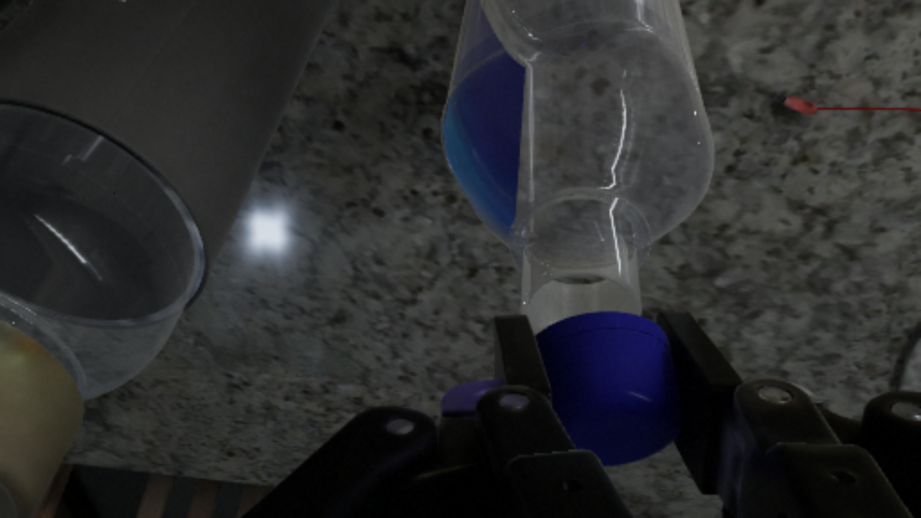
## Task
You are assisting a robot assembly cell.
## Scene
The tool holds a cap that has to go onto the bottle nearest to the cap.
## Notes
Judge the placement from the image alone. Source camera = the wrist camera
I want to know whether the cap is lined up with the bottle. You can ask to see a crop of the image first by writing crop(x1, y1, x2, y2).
crop(460, 208, 770, 518)
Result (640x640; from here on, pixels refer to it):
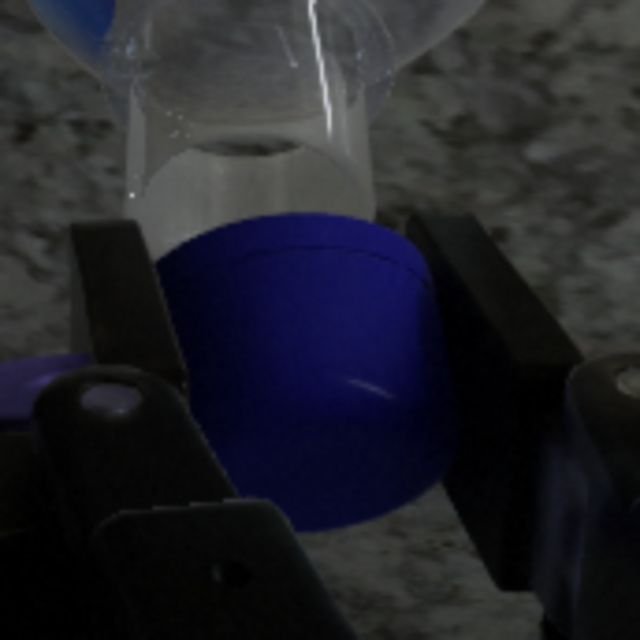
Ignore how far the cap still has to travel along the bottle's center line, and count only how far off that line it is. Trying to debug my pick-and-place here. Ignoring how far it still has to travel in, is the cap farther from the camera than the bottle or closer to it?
Farther
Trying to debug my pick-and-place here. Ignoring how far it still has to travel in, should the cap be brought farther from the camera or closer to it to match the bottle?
Closer
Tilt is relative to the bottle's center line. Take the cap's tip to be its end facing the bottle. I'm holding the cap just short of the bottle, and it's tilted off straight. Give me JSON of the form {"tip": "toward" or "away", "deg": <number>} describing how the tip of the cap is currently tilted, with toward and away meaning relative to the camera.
{"tip": "toward", "deg": 7}
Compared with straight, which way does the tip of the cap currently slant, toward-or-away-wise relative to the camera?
Toward the camera
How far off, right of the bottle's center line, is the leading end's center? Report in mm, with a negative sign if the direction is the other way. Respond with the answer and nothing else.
3
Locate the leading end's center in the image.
(279, 297)
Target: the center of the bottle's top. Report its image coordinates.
(248, 211)
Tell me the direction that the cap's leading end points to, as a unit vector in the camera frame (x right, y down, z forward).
[-0.03, -0.77, 0.64]
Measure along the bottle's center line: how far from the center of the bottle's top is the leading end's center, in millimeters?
7 mm
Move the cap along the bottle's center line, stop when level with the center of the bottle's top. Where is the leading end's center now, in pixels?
(276, 243)
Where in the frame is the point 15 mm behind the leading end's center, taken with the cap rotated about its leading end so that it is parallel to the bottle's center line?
(284, 422)
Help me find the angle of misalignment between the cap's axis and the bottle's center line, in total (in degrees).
9 degrees
